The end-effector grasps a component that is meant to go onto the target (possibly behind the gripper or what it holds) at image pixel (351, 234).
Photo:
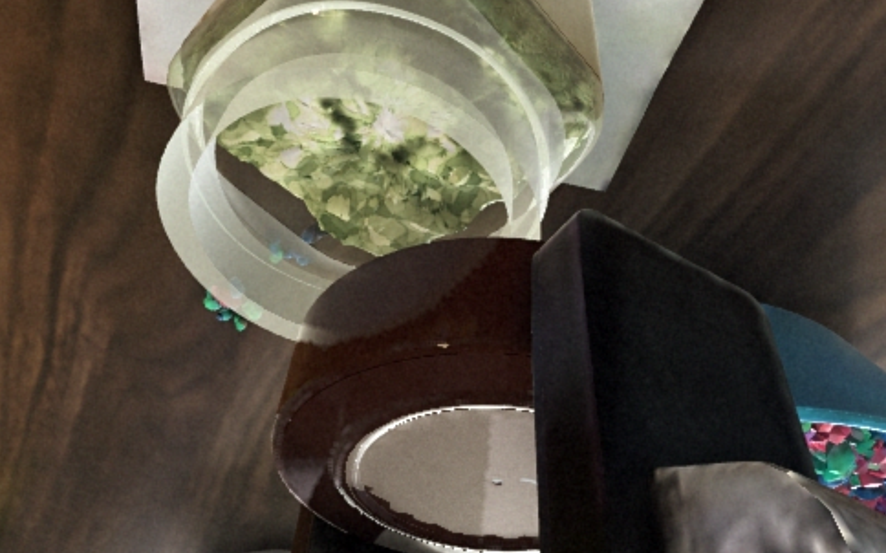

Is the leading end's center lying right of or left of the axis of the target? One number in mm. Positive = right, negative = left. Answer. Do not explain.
17.7
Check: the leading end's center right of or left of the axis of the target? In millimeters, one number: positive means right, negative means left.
17.7
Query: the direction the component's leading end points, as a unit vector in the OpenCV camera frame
[0.04, -0.69, 0.73]
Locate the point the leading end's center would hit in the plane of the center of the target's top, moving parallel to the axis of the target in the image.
(502, 352)
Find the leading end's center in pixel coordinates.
(501, 377)
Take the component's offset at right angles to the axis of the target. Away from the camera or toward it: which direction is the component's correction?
Toward the camera.
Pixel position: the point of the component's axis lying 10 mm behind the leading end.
(497, 460)
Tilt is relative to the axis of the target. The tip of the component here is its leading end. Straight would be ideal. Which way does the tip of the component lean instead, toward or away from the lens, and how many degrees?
Toward the lens, 3°
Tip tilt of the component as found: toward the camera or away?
As found, the tip is tilted 3° toward the camera.
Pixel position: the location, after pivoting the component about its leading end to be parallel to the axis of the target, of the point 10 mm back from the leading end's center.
(498, 457)
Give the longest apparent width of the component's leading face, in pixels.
411 px
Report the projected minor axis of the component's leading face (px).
240 px
